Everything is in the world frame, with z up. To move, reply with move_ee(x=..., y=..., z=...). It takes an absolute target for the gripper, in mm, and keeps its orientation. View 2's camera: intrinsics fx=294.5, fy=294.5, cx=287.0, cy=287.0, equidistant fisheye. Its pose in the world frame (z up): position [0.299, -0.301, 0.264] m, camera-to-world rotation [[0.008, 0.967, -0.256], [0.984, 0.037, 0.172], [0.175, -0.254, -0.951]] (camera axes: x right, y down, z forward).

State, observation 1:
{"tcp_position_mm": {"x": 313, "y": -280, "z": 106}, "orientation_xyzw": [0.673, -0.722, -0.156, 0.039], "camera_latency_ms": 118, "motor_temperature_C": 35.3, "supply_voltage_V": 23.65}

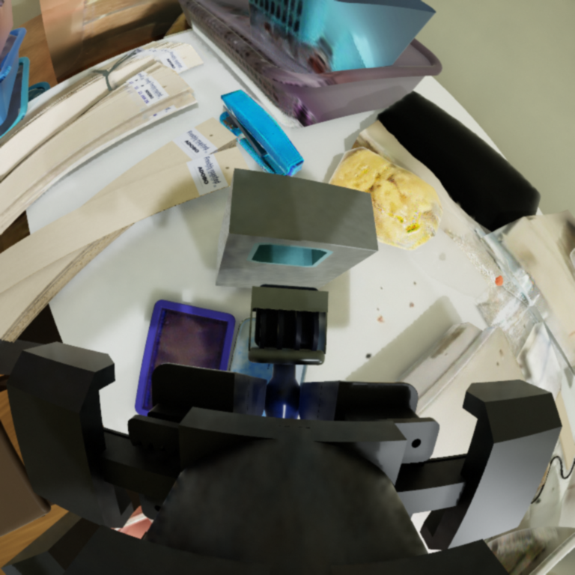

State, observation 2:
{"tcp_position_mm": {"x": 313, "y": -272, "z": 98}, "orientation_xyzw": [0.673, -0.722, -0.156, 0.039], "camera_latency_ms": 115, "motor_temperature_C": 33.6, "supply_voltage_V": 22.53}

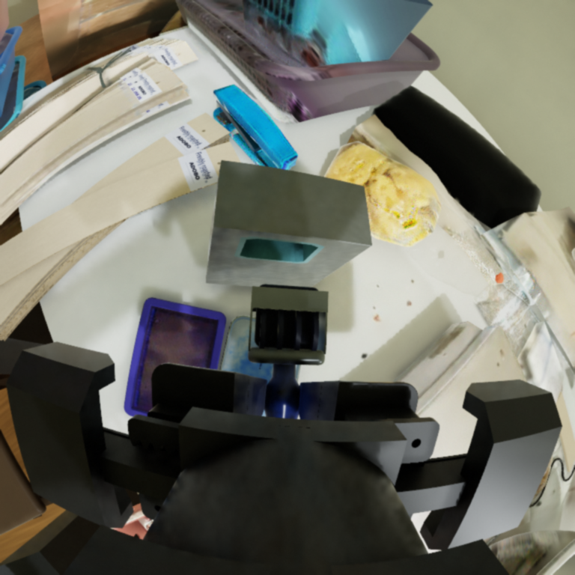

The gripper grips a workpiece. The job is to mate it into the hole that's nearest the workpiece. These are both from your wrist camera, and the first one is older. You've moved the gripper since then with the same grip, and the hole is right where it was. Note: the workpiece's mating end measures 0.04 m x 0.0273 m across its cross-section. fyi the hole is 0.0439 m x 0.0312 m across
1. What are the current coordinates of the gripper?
{"x": 313, "y": -272, "z": 98}
